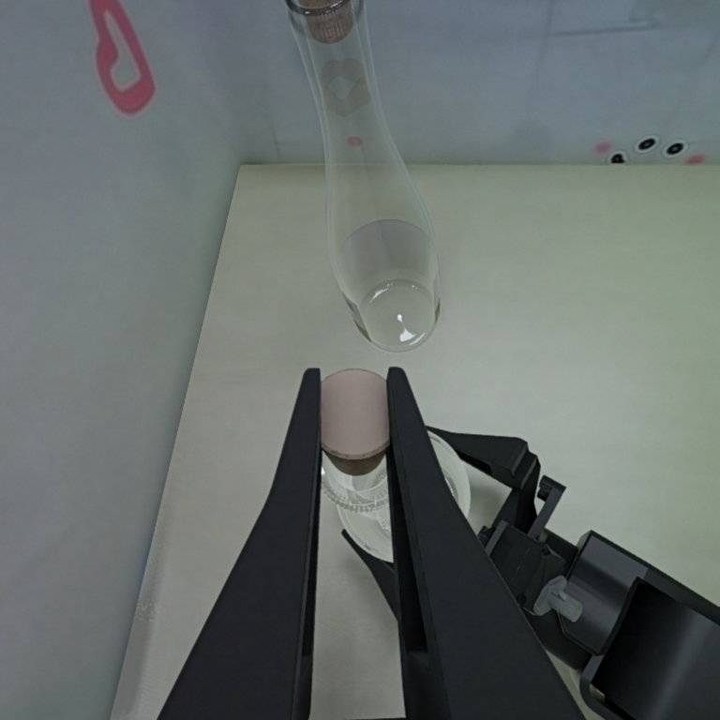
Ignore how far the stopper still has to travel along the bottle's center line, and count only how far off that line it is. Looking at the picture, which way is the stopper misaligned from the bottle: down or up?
Up
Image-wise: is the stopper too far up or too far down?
Too far up
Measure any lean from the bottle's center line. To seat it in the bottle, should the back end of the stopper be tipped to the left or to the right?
left
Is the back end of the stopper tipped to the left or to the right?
right
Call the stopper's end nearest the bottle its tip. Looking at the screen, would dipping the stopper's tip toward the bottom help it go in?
No
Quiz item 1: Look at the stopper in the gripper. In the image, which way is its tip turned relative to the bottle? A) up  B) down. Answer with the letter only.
B
